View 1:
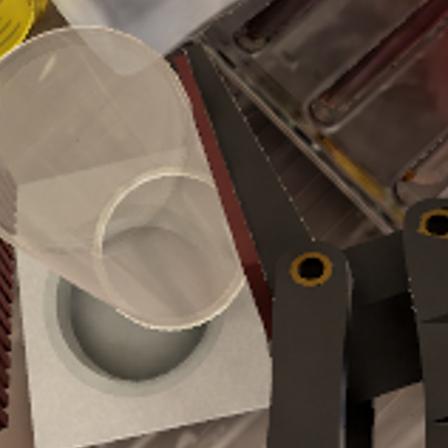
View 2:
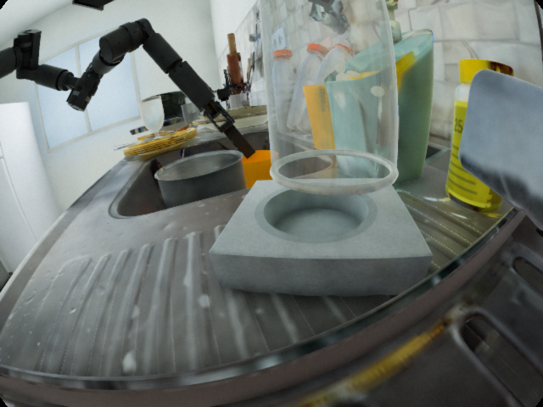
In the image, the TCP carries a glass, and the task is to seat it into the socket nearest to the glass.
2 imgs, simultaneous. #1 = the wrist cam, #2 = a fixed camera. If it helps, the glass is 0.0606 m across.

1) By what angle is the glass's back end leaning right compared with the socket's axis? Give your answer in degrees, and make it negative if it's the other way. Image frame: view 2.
+0.8
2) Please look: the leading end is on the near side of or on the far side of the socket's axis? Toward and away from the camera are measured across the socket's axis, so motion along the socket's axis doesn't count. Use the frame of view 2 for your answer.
near side
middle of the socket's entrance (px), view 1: (133, 295)
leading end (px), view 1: (172, 245)
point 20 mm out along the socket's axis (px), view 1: (123, 290)
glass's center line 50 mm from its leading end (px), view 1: (145, 215)
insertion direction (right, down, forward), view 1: [0.12, 0.37, 0.92]
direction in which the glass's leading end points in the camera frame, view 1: [0.14, 0.38, 0.91]
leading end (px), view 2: (334, 170)
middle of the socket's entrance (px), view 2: (315, 206)
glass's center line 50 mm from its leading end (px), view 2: (329, 62)
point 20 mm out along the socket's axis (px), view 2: (314, 175)
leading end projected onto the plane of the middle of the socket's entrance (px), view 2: (333, 226)
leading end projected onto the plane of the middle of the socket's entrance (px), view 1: (183, 258)
